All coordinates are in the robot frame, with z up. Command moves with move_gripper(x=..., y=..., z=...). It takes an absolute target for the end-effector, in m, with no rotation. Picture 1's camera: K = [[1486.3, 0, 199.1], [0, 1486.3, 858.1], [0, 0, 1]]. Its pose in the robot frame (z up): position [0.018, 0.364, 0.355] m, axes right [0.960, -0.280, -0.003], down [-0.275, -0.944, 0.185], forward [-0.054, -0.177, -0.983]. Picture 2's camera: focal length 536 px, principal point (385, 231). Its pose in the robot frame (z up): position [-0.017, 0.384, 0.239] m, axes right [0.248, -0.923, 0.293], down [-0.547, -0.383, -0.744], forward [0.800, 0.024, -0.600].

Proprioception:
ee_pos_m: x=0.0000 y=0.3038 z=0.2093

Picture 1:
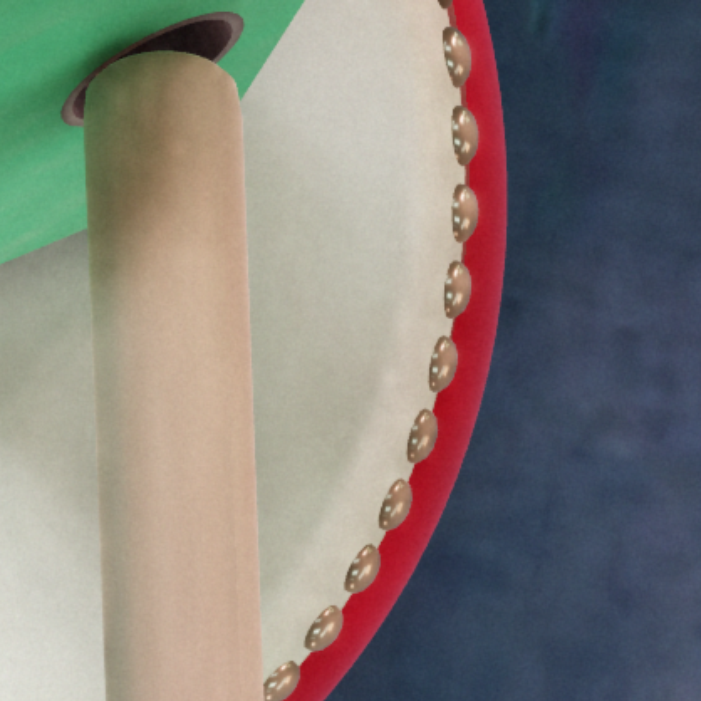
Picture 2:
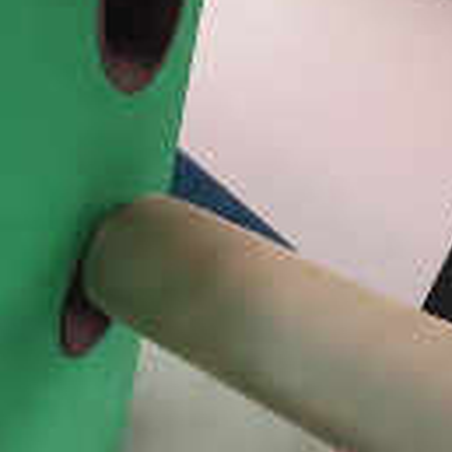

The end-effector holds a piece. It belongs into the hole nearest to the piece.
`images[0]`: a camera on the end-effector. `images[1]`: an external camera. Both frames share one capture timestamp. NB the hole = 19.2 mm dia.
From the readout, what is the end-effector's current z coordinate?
0.2093
